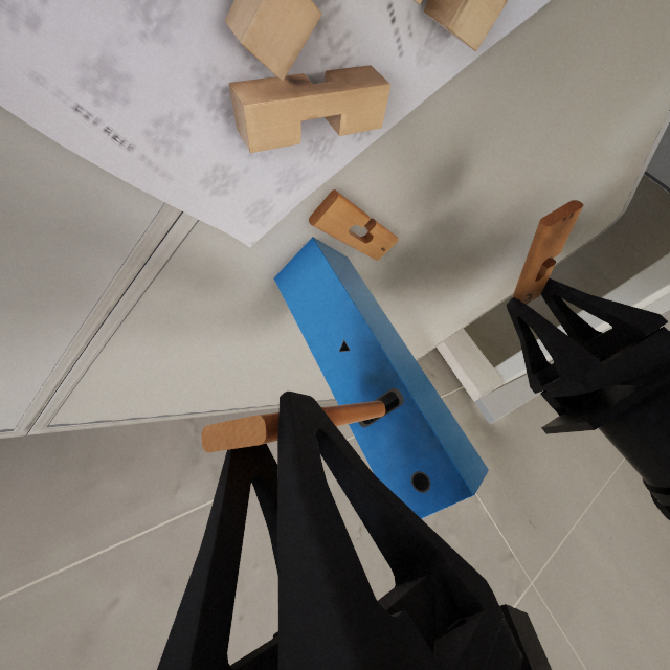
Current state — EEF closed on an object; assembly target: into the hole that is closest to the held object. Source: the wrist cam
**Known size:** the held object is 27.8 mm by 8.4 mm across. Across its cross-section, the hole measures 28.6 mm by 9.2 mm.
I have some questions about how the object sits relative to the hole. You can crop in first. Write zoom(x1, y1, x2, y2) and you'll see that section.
zoom(170, 280, 410, 520)
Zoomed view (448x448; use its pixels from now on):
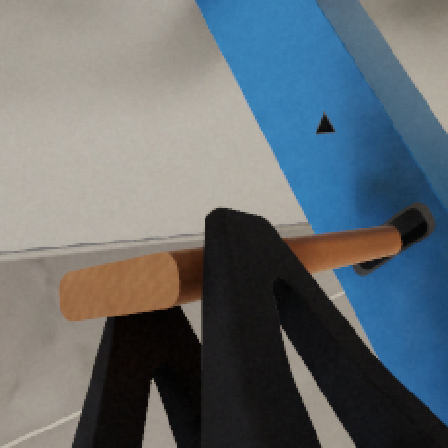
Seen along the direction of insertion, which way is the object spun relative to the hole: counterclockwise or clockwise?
It's spun clockwise.
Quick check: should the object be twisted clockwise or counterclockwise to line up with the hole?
counterclockwise
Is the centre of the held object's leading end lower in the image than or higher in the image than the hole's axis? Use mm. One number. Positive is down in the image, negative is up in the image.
-0.2
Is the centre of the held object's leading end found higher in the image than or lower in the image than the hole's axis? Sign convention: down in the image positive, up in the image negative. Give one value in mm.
-0.2
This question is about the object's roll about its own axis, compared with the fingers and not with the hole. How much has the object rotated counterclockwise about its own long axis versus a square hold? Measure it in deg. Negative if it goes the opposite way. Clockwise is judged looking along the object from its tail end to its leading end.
-19
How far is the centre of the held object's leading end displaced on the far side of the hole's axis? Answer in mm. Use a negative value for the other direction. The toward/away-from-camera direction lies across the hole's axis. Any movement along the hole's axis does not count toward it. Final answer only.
-0.1
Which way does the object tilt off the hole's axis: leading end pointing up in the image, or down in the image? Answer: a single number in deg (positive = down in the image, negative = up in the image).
1
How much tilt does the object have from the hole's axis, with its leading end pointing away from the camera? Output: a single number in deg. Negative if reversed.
4
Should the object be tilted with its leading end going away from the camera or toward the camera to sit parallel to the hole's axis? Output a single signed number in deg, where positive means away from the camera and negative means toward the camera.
-4
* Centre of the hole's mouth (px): (389, 239)
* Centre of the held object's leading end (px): (358, 245)
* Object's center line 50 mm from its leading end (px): (262, 262)
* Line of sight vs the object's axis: 26°
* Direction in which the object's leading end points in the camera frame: [0.50, 0.13, 0.85]
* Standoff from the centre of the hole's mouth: 21.7 mm
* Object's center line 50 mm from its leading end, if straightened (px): (252, 267)
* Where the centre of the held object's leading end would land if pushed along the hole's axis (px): (389, 239)
